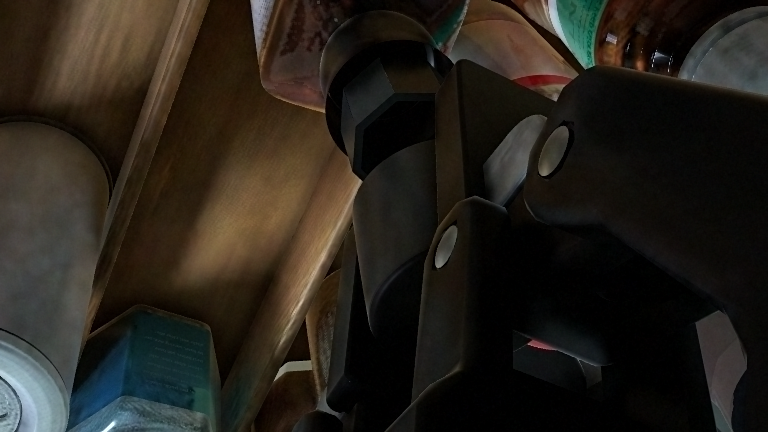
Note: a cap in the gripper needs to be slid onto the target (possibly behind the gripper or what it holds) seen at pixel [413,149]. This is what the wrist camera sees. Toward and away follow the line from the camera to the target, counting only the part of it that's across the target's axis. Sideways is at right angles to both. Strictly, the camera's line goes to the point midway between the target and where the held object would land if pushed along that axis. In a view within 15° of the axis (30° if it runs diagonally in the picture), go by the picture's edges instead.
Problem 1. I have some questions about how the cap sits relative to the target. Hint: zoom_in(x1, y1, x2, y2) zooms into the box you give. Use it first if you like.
zoom_in(260, 10, 580, 330)
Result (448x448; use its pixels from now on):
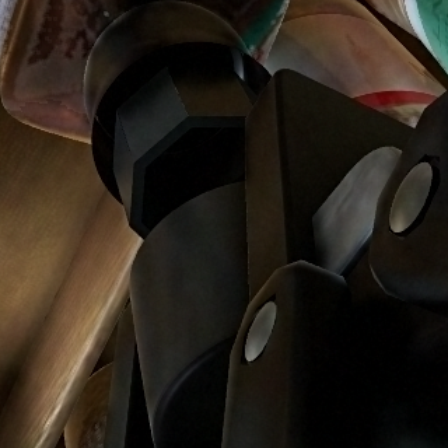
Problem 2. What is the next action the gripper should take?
Swing the cap's tail end 5 degrees right and 12 degrees to the near side, pivoting on its leading end. Then guide it straight on.
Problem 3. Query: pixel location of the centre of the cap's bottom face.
[250, 274]
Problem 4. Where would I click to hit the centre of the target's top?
[215, 195]
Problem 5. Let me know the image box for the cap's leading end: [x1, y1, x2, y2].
[128, 177, 369, 358]
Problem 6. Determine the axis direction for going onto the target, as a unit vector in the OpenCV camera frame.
[-0.17, -0.51, 0.84]
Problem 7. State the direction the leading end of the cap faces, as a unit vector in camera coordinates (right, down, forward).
[-0.16, -0.69, 0.71]
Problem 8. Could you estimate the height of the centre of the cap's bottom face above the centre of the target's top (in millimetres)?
18.4
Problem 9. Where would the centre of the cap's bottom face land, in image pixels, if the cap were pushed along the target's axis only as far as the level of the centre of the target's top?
[216, 196]
